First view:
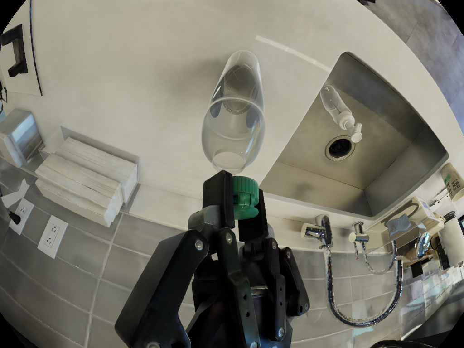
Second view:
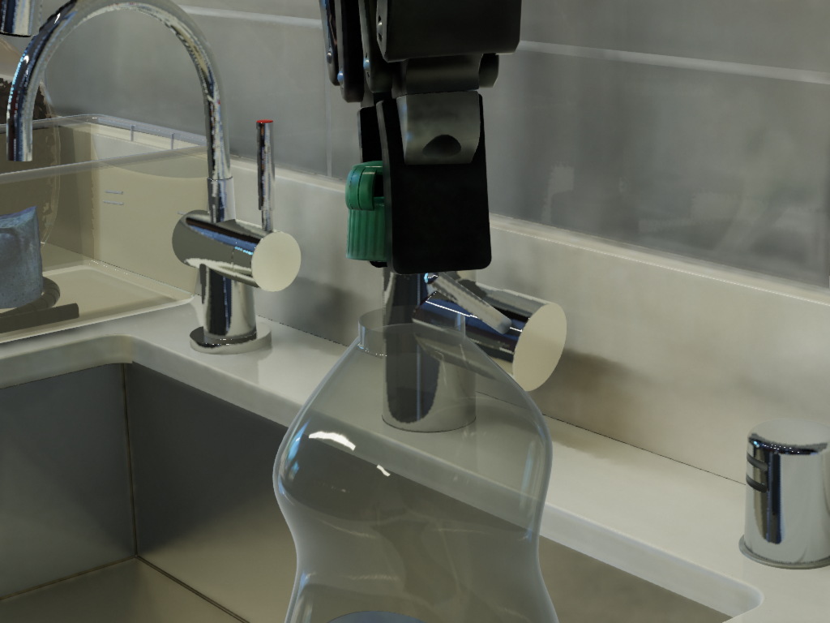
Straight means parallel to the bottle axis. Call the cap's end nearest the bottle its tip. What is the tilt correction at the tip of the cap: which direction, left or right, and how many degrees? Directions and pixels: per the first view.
Right, 4°

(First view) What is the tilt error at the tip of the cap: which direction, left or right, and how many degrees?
Left, 4°

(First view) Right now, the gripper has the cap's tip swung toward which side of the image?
Left

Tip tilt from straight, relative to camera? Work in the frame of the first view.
11° toward the camera.

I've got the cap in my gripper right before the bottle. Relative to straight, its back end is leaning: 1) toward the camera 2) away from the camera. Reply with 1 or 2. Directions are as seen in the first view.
2

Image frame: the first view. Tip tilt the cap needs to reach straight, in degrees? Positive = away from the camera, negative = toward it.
+11°

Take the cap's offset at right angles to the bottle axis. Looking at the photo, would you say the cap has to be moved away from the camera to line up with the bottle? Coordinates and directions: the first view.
No

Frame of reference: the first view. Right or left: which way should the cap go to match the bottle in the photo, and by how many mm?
Left, 7.7 mm
